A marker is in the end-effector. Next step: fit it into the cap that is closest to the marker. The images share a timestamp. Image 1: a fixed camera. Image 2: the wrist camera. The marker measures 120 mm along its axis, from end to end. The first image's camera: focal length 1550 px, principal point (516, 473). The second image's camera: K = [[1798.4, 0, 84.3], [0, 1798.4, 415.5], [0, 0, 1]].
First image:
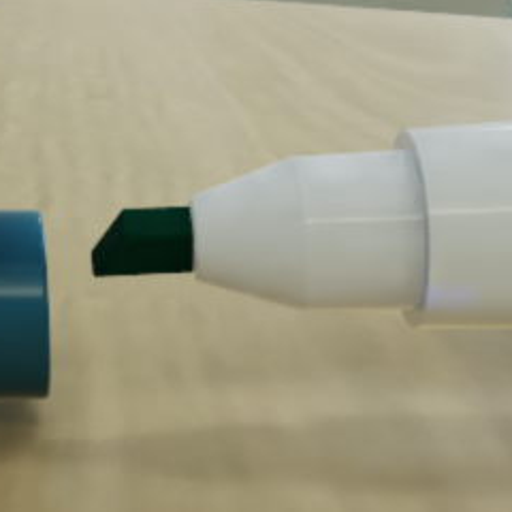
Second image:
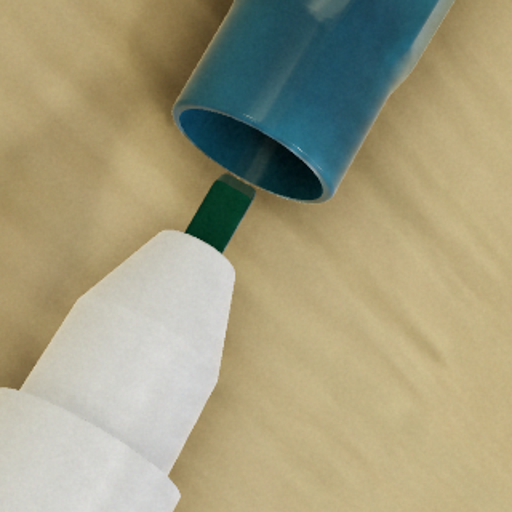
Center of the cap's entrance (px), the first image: (44, 304)
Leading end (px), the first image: (91, 252)
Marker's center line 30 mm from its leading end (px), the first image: (472, 235)
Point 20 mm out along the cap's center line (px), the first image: (298, 301)
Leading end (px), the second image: (243, 175)
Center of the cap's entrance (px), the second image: (250, 155)
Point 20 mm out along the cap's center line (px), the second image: (127, 370)
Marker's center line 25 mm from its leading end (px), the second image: (82, 453)
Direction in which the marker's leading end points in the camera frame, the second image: [0.49, -0.85, 0.20]
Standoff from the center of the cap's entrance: 3.4 mm
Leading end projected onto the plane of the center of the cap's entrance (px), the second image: (265, 137)
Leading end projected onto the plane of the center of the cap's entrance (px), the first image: (44, 252)
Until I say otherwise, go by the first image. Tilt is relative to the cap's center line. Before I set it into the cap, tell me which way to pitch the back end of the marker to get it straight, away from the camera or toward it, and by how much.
Away from the camera by 3°
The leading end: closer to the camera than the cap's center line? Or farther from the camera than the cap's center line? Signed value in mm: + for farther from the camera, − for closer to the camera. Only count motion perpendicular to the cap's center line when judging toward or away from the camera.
-4.0
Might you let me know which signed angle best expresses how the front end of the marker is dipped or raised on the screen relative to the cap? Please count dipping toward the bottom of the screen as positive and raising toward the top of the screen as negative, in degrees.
+2°
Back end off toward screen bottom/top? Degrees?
Toward screen top, 2°
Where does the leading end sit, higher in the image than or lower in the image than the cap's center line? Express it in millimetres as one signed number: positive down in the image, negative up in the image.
-4.0
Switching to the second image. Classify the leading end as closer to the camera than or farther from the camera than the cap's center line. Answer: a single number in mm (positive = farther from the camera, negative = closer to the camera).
-5.6
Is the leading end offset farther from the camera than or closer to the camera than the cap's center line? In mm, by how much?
Closer, 5.6 mm
